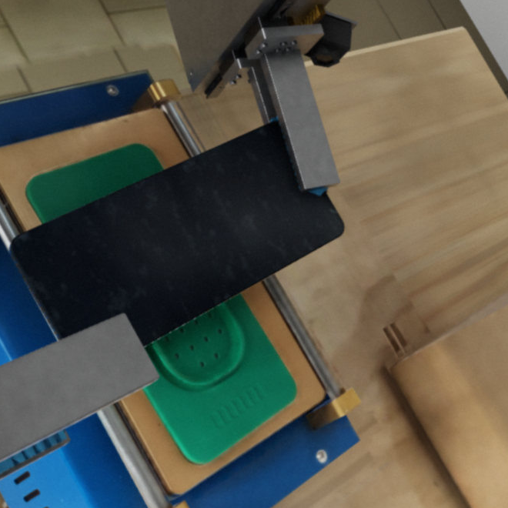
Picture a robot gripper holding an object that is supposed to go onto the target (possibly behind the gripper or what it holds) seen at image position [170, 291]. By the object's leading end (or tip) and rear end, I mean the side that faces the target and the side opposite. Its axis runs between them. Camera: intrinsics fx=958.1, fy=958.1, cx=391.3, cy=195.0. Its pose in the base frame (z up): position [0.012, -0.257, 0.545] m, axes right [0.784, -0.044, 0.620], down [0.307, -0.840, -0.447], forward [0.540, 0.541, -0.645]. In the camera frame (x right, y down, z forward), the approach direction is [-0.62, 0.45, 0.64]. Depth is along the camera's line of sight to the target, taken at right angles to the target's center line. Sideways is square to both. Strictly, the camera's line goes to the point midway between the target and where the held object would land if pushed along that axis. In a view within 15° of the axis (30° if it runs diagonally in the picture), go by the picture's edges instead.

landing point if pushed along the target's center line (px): (157, 266)
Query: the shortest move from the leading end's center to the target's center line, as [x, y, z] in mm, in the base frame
[8.5, -12.8, 0.0]
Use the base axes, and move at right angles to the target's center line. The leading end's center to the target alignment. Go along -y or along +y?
-y
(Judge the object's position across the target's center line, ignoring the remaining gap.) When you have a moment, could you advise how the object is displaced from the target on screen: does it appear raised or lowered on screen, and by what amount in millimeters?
Raised, 14.7 mm
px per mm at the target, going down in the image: 1.9
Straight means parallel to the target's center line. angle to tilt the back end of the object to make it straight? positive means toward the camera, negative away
-15°
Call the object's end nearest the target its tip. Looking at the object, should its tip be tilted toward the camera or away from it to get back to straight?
toward
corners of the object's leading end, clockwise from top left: (3, 243), (279, 119), (345, 233), (82, 382)
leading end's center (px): (190, 238)
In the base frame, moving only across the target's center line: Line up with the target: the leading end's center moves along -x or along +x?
+x
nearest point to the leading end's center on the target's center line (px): (203, 264)
